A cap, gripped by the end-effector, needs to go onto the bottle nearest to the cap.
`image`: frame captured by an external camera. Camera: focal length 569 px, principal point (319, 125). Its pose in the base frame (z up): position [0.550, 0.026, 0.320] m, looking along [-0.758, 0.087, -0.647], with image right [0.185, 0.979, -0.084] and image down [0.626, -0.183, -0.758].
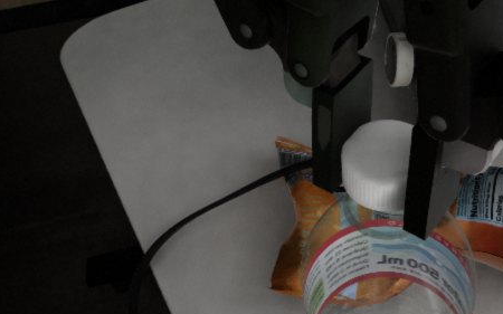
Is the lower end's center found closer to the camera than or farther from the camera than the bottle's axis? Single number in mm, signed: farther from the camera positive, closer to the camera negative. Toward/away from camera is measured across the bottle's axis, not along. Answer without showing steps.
-0.4

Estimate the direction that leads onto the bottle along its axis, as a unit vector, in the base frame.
[0.00, 0.00, -1.00]

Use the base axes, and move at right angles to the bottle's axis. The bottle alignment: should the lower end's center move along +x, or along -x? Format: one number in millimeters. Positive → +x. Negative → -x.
-0.4

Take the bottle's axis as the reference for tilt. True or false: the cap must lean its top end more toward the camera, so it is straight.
False

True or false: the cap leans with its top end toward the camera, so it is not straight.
True

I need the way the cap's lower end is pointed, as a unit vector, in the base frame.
[-0.07, 0.01, -1.00]

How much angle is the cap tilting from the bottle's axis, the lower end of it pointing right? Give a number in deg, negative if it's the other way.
-1
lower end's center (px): (387, 175)
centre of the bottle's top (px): (387, 201)
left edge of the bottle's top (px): (342, 201)
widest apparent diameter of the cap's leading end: 91 px
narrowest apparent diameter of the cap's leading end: 69 px
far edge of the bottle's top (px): (386, 170)
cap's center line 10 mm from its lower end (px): (387, 152)
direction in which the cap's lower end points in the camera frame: [0.08, 0.71, 0.70]
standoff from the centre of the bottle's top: 12.5 mm
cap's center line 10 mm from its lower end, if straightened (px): (386, 150)
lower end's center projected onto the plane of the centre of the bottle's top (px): (387, 202)
